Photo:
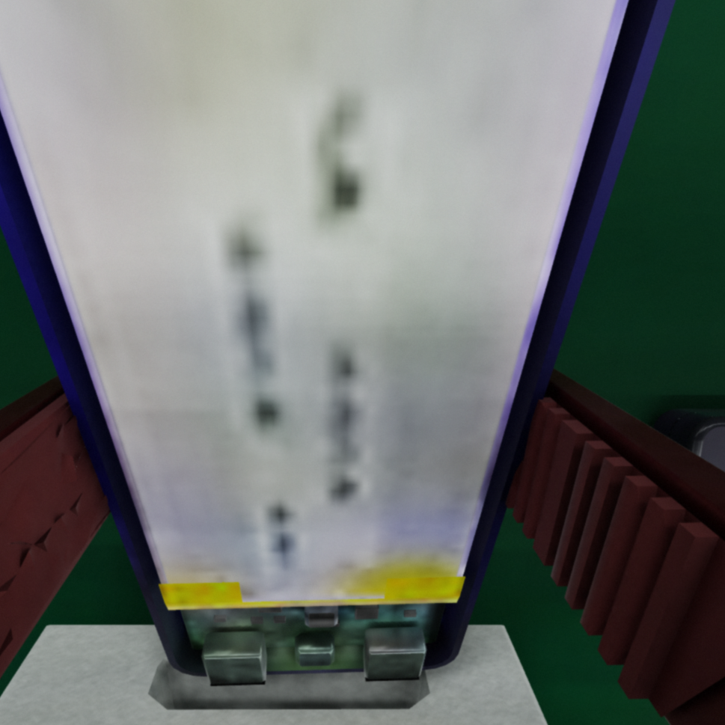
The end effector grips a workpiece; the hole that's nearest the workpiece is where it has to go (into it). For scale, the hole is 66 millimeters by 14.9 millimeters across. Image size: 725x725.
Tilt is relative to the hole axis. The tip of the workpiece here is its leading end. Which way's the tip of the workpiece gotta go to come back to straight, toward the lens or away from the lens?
Toward
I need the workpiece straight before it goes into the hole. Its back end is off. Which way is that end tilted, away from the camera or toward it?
Toward the camera.
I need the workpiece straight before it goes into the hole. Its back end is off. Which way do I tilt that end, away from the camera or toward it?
Away from the camera.
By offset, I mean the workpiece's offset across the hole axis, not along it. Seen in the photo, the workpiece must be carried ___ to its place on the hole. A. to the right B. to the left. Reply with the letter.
B
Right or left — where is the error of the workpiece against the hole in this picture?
Right
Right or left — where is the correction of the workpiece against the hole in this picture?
Left
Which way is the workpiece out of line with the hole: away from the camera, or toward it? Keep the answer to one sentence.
It is out of line away from the camera.
